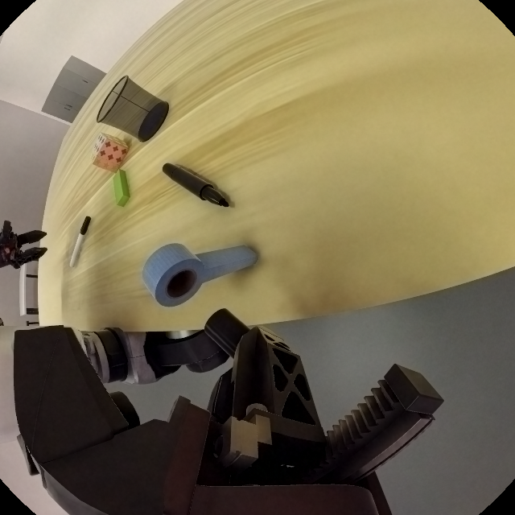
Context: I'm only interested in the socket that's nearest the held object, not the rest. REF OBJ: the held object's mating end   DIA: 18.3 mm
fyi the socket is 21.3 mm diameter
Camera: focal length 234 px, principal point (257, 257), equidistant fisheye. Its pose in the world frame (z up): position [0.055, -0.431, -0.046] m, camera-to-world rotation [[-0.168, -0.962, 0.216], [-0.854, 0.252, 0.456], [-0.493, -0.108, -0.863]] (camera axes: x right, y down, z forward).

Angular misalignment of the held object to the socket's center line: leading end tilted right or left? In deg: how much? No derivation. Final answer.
3 degrees left
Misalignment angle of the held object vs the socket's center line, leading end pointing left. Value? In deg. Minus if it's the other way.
+3
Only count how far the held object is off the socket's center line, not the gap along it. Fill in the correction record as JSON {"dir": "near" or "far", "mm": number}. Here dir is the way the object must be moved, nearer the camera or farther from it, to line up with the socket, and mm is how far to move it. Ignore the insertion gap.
{"dir": "near", "mm": 1.7}
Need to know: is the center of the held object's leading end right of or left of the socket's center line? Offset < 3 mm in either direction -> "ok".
ok
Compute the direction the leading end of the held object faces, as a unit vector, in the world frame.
[0.70, 0.71, 0.03]
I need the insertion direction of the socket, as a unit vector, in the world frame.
[0.73, 0.68, 0.00]
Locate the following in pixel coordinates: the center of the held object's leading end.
(216, 320)
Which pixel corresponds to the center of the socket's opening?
(181, 284)
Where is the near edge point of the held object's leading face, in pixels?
(211, 315)
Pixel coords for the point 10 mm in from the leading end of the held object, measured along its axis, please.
(228, 331)
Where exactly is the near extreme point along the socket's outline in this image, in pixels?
(174, 276)
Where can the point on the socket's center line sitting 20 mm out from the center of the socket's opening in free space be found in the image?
(199, 304)
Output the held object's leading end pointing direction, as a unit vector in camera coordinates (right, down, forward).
[-0.74, -0.50, 0.45]
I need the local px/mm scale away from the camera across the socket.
1.0
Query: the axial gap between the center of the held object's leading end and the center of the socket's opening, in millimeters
33.8
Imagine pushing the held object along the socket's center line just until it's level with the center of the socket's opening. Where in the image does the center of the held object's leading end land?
(183, 284)
